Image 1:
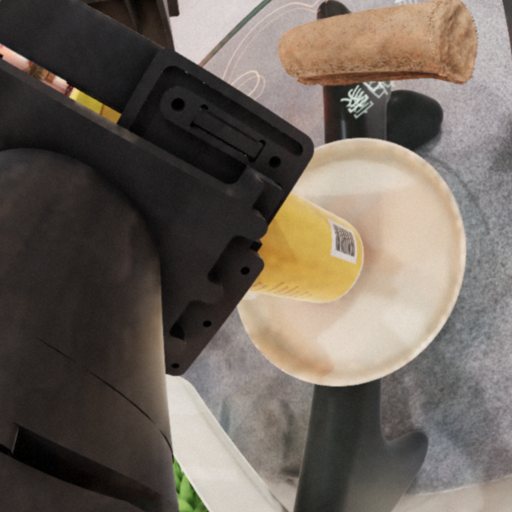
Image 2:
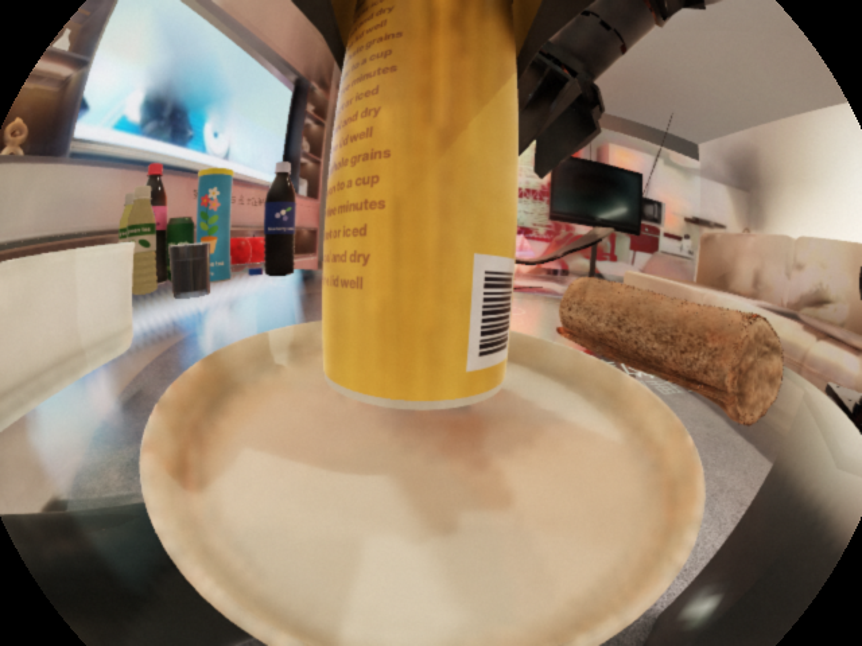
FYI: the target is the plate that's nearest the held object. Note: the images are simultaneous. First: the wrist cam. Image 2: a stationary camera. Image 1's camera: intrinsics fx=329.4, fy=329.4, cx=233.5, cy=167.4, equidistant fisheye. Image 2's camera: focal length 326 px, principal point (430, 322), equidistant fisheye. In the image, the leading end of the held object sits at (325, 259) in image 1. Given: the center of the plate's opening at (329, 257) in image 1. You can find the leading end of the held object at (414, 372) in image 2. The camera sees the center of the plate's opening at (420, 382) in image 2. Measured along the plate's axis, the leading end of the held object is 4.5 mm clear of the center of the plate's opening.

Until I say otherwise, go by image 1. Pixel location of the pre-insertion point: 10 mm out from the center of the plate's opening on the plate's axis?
(322, 255)
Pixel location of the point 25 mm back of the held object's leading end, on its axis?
(305, 253)
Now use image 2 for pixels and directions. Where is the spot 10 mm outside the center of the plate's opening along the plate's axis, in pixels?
(421, 357)
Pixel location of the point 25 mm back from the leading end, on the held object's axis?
(417, 304)
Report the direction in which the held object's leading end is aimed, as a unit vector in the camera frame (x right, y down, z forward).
[-0.05, 0.98, 0.17]
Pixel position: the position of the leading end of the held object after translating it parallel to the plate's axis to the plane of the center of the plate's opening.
(413, 383)
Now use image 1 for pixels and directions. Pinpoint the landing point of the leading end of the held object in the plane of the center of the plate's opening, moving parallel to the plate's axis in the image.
(328, 260)
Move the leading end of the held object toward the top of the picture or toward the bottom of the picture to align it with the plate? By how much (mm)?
2.7 mm up
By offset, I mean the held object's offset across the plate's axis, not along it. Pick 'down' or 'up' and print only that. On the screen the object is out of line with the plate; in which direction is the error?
down
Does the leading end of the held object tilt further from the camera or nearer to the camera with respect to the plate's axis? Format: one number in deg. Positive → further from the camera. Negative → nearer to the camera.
-5
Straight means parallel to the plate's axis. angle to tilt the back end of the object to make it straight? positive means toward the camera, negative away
+5°
